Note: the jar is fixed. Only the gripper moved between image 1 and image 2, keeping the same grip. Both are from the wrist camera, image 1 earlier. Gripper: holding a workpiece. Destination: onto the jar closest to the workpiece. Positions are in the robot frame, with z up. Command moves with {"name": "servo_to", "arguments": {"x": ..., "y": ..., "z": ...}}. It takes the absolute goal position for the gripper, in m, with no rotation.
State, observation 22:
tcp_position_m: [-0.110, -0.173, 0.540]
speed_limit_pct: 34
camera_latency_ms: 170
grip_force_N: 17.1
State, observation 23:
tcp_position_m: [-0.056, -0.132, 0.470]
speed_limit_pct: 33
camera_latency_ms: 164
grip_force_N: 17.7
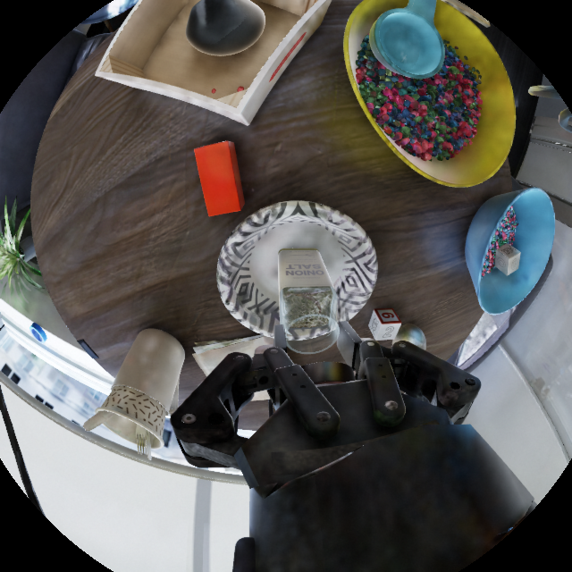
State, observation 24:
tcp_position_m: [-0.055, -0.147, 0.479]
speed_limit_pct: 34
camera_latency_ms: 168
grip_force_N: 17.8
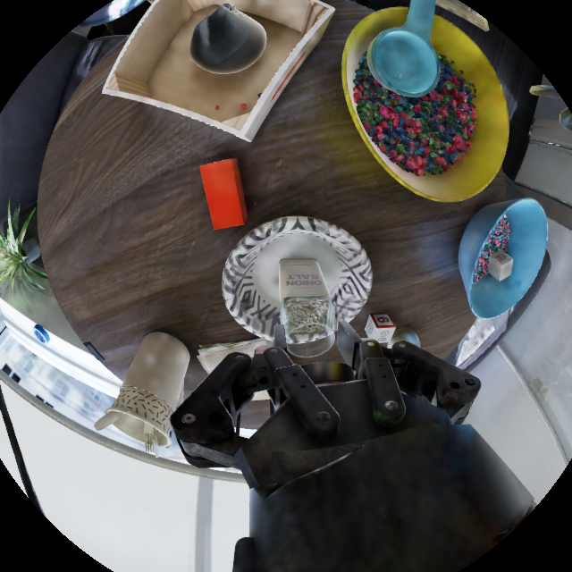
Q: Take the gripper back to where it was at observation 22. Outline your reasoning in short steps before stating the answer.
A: Now at [-0.055, -0.147, 0.479]
Move by [-0.055, -0.026, 0.061]
x: -0.055 - 0.055 = -0.110
y: -0.147 - 0.026 = -0.173
z: 0.479 + 0.061 = 0.540
Final answer: {"name": "servo_to", "arguments": {"x": -0.110, "y": -0.173, "z": 0.540}}
